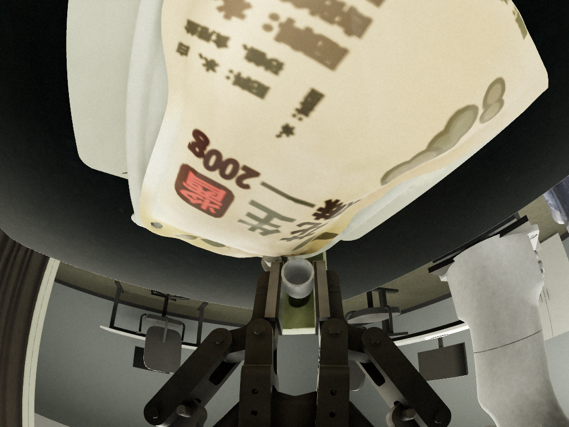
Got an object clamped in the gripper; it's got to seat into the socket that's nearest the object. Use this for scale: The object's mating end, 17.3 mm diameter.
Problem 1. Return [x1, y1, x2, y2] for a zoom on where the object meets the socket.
[240, 260, 340, 360]
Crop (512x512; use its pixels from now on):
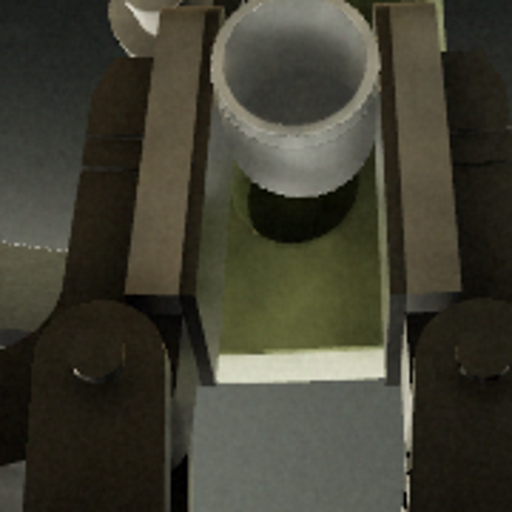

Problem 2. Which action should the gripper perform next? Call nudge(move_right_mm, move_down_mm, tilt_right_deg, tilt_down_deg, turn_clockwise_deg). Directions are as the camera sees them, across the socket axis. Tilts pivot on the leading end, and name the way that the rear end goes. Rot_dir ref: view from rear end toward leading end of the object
nudge(-6.6, -2.8, -8, 6, 0)
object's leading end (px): (301, 132)
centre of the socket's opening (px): (294, 179)
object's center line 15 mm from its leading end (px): (296, 76)
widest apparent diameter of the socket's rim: 131 px
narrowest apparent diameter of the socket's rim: 123 px
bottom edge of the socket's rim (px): (295, 243)
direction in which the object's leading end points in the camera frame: [0.09, 0.64, 0.76]
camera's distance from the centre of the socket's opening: 18.1 cm
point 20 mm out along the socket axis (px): (264, 138)
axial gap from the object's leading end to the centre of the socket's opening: 30.2 mm
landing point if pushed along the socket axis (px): (341, 195)
